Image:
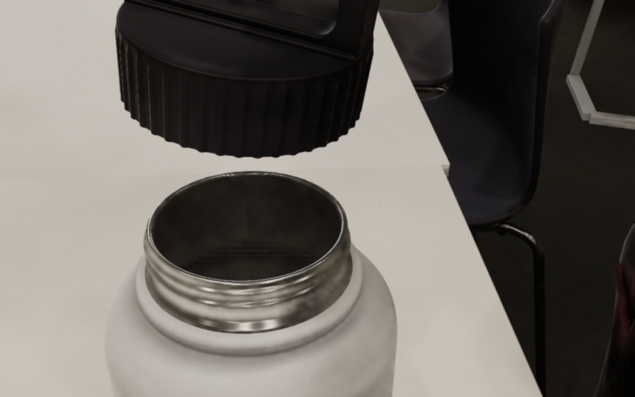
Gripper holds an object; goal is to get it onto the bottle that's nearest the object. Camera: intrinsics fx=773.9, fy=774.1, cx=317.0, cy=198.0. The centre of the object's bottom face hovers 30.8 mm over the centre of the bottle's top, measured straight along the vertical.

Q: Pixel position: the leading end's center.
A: x=243, y=94

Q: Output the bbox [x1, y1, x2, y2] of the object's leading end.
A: [120, 43, 361, 159]

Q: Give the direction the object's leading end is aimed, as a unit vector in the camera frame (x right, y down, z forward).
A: [-0.11, 0.81, 0.57]

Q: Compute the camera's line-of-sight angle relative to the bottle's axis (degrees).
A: 55.9°

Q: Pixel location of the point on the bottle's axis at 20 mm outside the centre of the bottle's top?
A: x=244, y=159

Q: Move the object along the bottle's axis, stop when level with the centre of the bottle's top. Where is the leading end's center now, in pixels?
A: x=247, y=186

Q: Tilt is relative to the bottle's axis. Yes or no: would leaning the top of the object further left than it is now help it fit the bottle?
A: yes

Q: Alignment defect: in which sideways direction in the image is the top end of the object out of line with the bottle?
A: Right

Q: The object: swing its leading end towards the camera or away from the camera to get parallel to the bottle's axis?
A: towards

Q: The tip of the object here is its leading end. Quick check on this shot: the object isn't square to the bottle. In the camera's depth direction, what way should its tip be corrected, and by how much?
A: Toward the camera, 3.3°

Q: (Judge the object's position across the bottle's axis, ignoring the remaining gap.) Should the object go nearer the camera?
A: Yes

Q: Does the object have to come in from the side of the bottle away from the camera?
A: Yes
